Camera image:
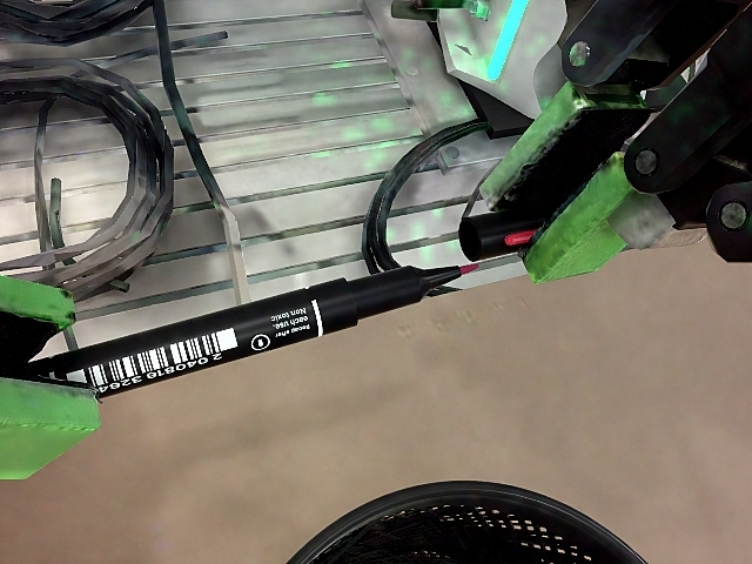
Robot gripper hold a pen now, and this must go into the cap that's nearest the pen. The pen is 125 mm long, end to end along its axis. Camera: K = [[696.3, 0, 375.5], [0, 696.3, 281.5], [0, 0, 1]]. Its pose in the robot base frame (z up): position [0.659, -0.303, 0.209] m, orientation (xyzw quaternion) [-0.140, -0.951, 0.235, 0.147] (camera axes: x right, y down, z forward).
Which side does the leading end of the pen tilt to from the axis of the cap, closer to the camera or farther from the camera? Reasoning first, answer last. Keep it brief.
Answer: If it were straight, the pen would be seen about 62° from end-on
It's seen about 67° from end-on
Its back end leans 67 - 62 = 5° farther from the camera, so its leading end points closer to the camera
Final answer: Closer
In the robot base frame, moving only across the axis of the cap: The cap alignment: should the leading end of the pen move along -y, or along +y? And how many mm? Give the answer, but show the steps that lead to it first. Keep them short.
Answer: Move down in the image ≈ -6.4 mm, along [0.00, 0.90, -0.44]
Move farther from the camera ≈ 7.2 mm, along [-0.01, -0.44, -0.90]
y: -6.4 × 0.9 + 7.2 × -0.44 = -8.9 mm
Final answer: 8.9 mm -y
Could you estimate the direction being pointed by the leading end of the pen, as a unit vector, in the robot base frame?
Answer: [-0.99, -0.01, 0.11]
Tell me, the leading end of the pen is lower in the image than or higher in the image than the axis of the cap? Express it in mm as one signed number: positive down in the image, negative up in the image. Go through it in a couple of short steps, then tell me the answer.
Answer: Leading end at (478, 265), cap at (469, 239)
Gap along the axis ≈ 2.9 mm
Pushed straight in, it lands at (489, 263)
Its miss has a component of 27.4 px down in the image
Scale that way ≈ 4.32 px/mm
Offset = 27.4 / 4.32 = 6.3 mm
Final answer: 6.3
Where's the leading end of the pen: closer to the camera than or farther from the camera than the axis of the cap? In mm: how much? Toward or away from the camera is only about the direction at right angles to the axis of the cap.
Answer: 7.2 mm closer
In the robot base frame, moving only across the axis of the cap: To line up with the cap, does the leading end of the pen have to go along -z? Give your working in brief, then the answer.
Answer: Move down in the image ≈ -6.4 mm, along [0.00, 0.90, -0.44]
Move farther from the camera ≈ 7.2 mm, along [-0.01, -0.44, -0.90]
z: -6.4 × -0.44 + 7.2 × -0.9 = -3.7 mm
Final answer: Yes
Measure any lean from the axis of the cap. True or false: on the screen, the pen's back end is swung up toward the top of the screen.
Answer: False
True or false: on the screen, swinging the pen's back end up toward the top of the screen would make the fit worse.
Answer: False
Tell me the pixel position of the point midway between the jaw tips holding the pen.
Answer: (46, 384)
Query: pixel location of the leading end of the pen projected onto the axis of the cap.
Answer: (458, 241)
